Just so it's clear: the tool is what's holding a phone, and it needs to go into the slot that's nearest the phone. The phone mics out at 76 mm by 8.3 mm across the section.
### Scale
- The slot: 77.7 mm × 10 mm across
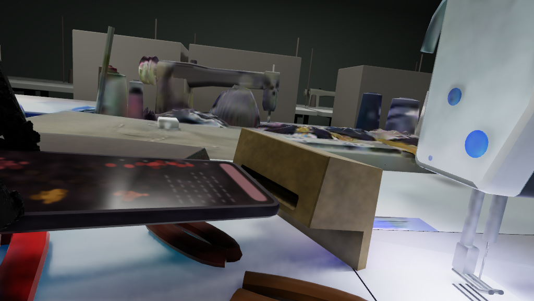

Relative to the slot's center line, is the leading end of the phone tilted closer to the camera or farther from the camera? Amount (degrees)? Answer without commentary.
closer, 1 deg

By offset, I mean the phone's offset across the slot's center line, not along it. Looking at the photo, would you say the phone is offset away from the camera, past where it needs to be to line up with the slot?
Yes

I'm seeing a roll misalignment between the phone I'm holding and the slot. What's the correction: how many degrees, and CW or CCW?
7° CCW

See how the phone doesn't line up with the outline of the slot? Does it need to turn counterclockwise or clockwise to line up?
counterclockwise

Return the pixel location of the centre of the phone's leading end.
(256, 185)

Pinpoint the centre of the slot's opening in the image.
(264, 184)

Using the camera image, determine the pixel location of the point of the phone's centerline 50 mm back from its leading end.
(187, 185)

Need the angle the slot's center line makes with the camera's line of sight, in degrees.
56 deg

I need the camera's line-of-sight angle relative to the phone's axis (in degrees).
59 deg

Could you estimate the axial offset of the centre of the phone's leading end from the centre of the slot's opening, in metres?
0.004 m

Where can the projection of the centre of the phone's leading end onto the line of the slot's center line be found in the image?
(259, 183)

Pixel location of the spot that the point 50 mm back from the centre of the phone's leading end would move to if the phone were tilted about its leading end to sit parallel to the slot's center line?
(188, 175)

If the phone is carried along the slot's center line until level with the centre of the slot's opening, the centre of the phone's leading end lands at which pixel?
(261, 186)

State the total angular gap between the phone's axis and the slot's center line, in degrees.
7 deg
